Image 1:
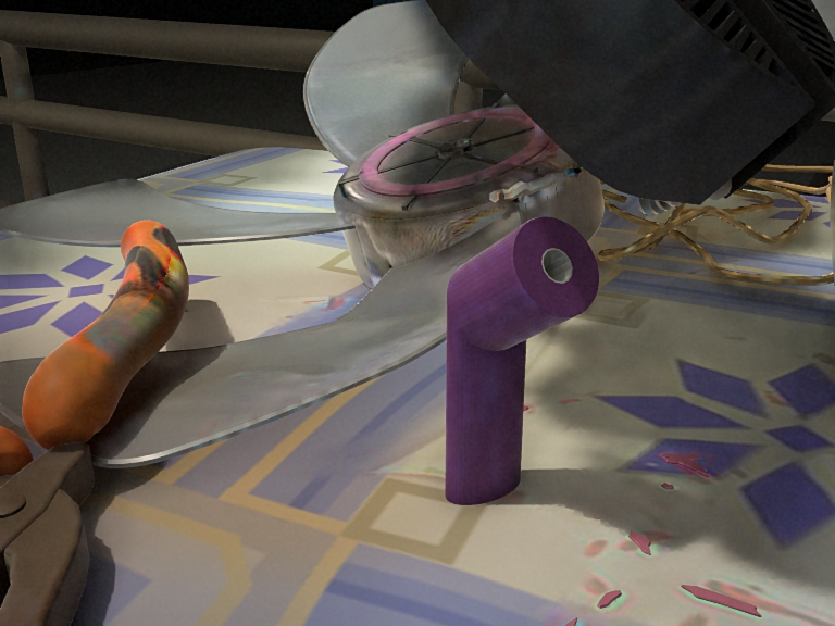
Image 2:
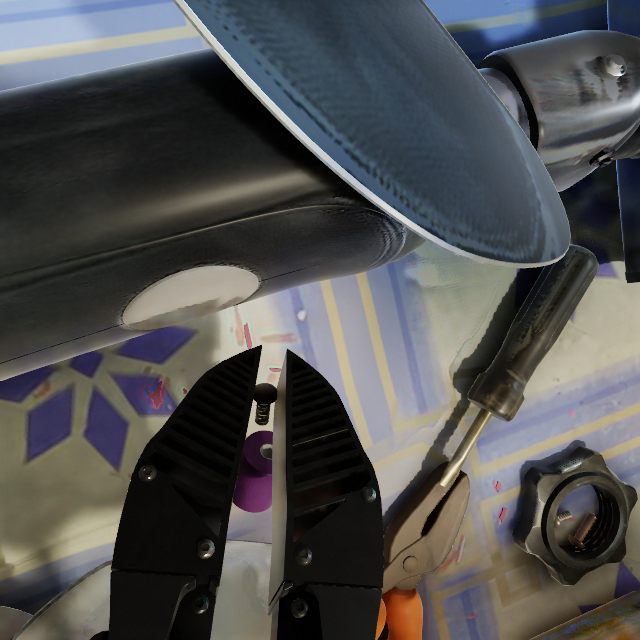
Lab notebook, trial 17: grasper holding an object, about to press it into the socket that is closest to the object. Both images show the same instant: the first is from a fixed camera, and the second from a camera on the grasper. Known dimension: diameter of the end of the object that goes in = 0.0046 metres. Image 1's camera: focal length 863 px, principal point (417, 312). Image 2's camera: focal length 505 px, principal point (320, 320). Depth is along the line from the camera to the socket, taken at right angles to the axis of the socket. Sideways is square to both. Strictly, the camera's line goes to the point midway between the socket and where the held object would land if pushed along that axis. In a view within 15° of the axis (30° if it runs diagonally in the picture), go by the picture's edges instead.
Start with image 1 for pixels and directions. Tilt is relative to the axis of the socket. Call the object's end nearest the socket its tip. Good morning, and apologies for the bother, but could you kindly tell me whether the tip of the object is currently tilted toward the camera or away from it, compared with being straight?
Toward
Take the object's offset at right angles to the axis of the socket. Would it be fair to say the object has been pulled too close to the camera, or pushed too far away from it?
pushed
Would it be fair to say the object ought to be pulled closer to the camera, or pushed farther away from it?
pulled
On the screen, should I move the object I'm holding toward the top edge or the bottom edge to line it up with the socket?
bottom
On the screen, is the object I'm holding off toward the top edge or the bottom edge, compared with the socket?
top
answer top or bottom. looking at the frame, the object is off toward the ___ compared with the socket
top
